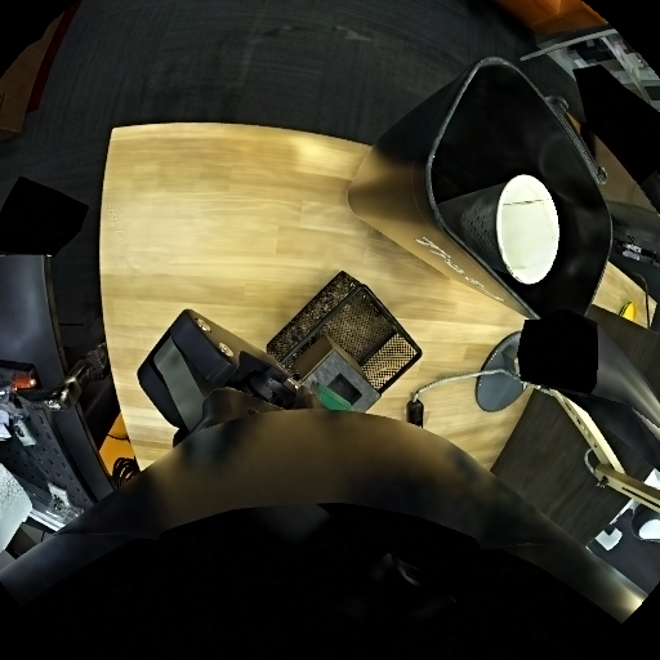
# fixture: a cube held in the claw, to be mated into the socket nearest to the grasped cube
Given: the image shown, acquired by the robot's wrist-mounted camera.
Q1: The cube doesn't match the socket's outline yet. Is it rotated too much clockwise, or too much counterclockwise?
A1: It's rotated too much counterclockwise.

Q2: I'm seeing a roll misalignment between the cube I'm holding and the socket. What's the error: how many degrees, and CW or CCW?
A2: 10° CCW

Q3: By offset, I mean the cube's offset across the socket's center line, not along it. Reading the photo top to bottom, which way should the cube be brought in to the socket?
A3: Toward the bottom

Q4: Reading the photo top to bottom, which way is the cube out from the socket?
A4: Toward the top

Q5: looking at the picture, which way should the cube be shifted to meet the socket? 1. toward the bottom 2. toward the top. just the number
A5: 1

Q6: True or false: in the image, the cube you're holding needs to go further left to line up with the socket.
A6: False
